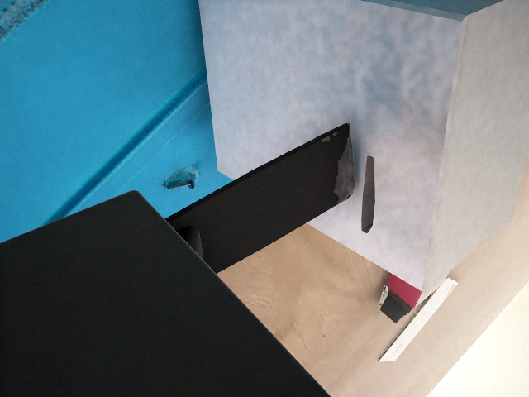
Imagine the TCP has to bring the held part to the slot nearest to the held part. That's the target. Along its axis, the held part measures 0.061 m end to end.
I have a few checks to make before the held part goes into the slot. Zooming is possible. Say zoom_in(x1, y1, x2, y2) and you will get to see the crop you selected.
zoom_in(180, 40, 420, 280)
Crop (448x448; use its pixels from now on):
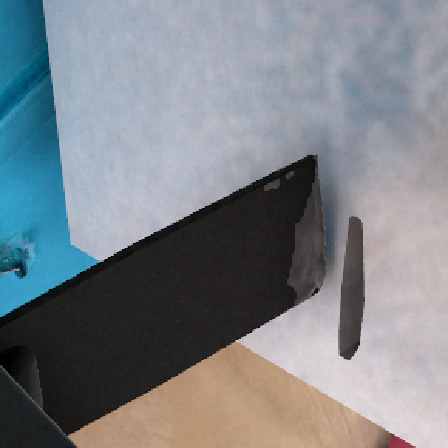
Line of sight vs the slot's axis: 49°
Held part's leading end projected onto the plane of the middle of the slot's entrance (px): (330, 220)
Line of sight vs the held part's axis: 49°
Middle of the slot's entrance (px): (352, 292)
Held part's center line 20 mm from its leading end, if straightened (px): (158, 315)
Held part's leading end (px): (325, 223)
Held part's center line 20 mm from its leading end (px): (156, 317)
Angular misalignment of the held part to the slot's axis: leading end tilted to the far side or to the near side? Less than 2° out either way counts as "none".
none
